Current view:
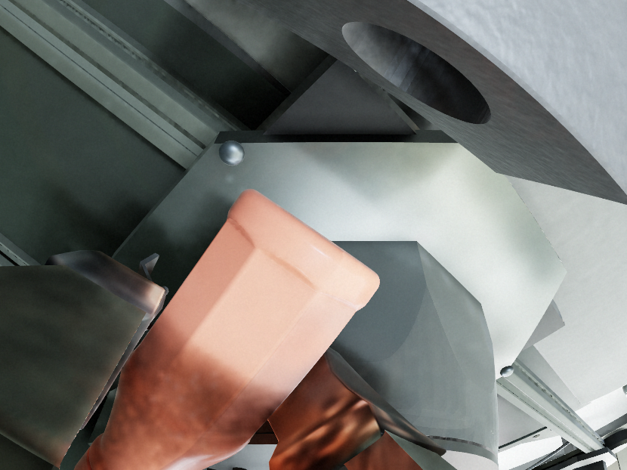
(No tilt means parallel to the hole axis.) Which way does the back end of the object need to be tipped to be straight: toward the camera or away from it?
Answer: The back end needs to be tipped away from the camera.
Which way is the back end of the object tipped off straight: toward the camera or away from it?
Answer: The back end is tipped toward the camera.
